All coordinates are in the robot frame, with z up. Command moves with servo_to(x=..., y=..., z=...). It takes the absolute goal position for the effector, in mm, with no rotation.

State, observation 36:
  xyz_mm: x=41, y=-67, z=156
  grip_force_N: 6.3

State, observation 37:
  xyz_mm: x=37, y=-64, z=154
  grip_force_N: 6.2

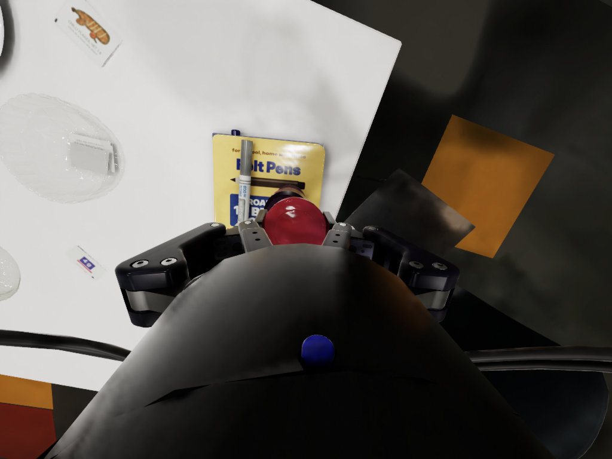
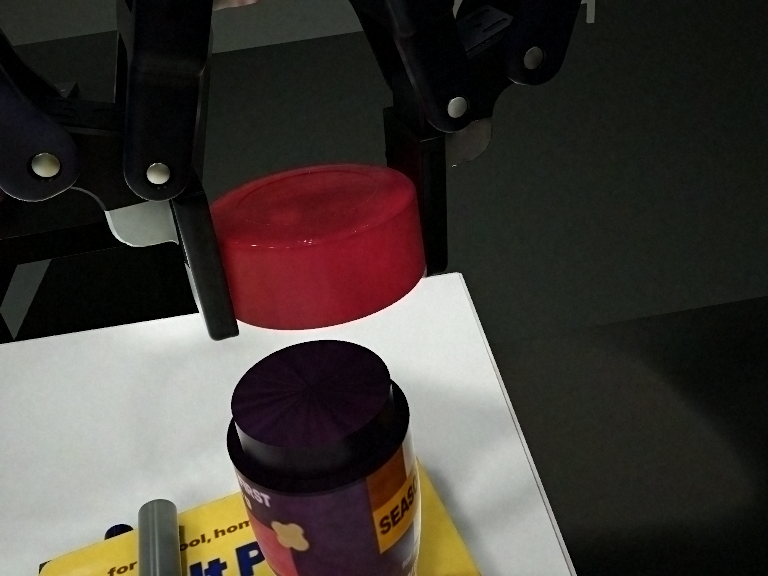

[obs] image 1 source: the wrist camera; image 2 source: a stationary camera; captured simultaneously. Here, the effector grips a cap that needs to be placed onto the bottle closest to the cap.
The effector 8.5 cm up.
servo_to(x=37, y=-64, z=239)
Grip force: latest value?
6.2 N
